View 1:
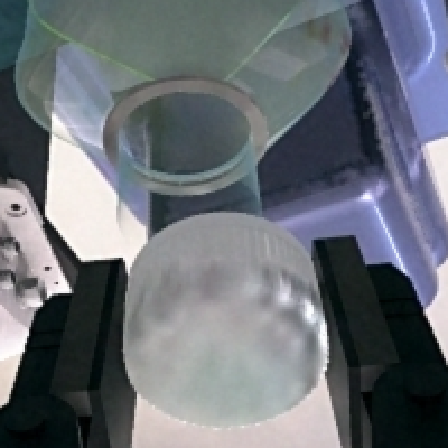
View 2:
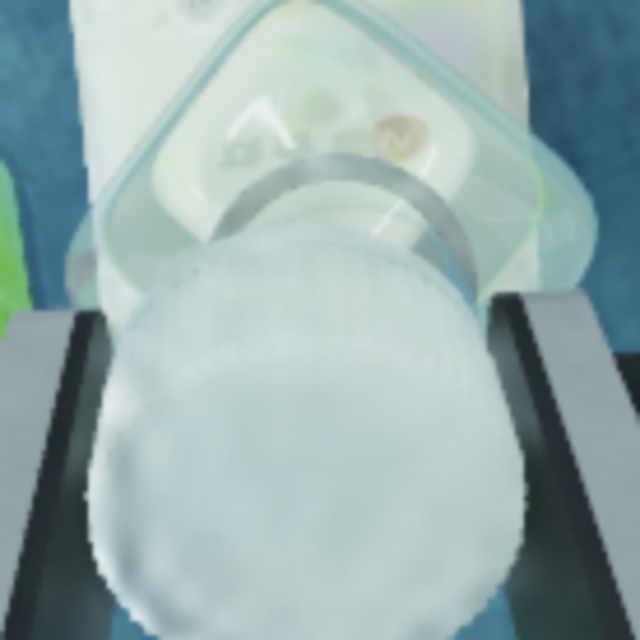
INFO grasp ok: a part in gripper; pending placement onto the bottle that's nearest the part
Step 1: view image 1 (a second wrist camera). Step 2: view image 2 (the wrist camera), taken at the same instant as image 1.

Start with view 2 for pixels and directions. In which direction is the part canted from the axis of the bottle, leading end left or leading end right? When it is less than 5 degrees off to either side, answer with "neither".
neither

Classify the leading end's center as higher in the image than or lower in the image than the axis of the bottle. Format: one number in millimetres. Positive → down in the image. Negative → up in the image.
-0.1

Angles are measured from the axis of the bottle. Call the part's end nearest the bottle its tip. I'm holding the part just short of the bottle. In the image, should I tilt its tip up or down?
Down

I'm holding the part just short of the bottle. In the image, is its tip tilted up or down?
Up
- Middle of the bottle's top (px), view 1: (185, 142)
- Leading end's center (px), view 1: (222, 289)
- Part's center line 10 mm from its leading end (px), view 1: (224, 328)
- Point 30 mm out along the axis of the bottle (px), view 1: (192, 266)
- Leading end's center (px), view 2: (301, 391)
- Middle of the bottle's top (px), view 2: (338, 293)
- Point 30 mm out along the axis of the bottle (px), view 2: (353, 373)
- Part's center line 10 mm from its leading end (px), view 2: (305, 464)
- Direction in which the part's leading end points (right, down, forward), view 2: [-0.03, -0.43, 0.90]
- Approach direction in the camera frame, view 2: [-0.01, -0.17, 0.98]
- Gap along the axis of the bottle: 35.1 mm
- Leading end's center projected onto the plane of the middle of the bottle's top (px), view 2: (296, 293)
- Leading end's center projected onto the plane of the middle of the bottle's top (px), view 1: (210, 140)

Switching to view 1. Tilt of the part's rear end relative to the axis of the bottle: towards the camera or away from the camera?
Towards
